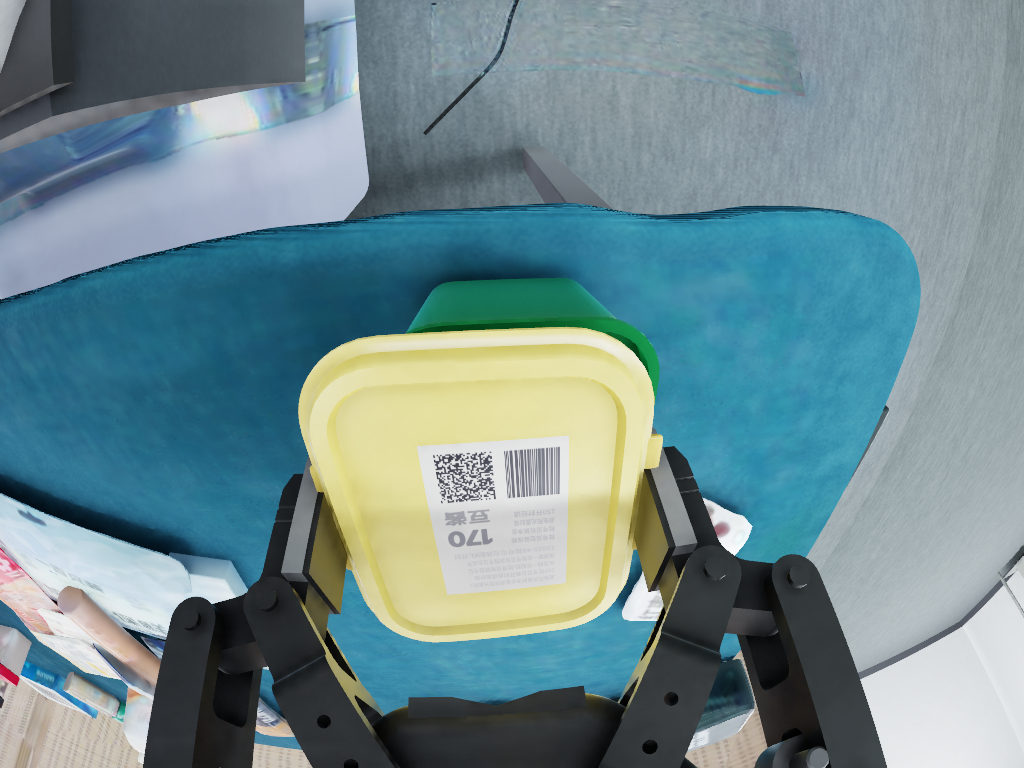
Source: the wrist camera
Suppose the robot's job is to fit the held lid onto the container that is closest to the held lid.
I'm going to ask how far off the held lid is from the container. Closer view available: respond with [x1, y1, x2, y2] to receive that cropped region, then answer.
[130, 80, 740, 690]
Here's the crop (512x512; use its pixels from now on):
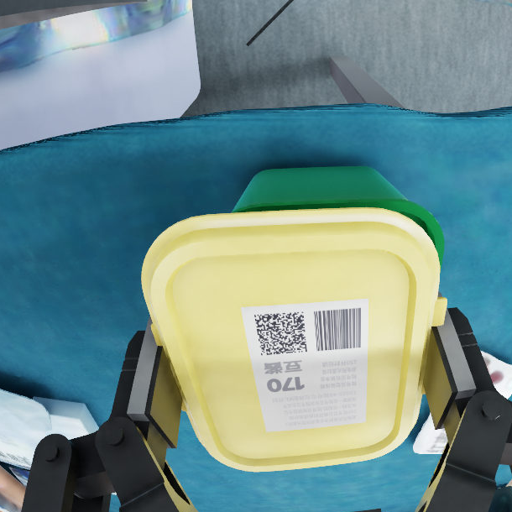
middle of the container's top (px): (330, 324)
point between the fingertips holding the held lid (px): (296, 316)
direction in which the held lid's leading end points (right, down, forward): [-0.07, -0.46, 0.89]
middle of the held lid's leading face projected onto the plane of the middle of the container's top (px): (298, 313)
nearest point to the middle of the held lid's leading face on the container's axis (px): (337, 379)
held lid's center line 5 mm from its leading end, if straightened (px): (301, 382)

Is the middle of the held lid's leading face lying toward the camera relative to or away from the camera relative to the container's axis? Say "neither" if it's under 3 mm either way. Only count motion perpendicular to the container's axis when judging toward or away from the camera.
toward

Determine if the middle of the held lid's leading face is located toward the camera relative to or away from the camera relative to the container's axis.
toward

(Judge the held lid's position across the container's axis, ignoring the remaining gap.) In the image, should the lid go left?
No

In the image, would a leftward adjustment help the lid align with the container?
No

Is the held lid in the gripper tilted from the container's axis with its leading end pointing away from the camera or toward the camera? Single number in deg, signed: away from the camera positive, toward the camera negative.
7

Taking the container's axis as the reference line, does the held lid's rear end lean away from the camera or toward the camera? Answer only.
toward
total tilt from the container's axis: 7 deg
